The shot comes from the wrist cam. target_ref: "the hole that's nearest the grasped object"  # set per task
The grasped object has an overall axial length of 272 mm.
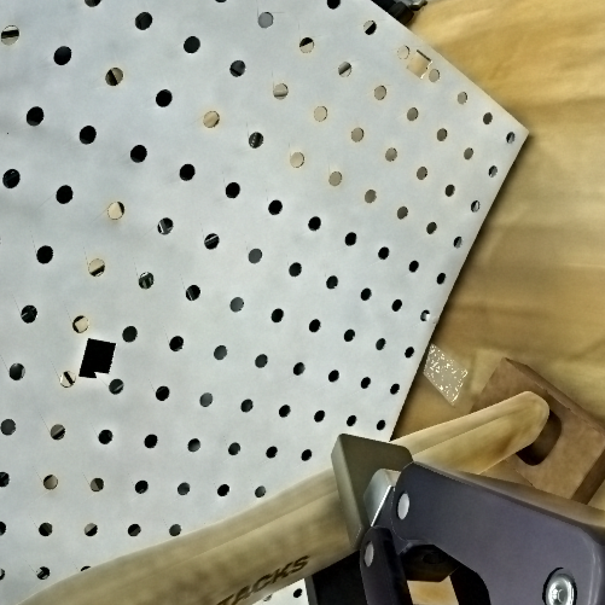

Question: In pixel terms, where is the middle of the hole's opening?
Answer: (537, 436)

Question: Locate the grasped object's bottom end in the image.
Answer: (527, 418)

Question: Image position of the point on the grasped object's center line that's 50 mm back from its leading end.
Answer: (486, 437)

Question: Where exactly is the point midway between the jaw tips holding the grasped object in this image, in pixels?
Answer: (353, 497)

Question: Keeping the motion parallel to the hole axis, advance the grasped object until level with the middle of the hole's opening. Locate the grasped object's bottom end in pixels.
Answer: (539, 420)

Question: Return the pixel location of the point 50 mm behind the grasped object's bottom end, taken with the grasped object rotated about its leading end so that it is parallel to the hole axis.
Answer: (466, 406)

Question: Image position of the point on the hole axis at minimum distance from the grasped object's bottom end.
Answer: (524, 434)

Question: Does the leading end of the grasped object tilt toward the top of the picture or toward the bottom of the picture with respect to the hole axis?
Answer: Up

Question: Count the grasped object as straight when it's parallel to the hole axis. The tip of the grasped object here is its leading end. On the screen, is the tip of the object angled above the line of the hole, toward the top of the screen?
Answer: Yes

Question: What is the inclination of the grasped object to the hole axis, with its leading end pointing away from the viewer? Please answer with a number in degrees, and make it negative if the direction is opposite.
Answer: 13

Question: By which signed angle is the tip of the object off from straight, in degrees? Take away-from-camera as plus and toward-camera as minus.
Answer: +13°

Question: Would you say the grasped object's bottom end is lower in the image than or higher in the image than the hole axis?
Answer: Higher

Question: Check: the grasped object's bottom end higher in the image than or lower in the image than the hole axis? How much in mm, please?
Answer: Higher, 7.9 mm
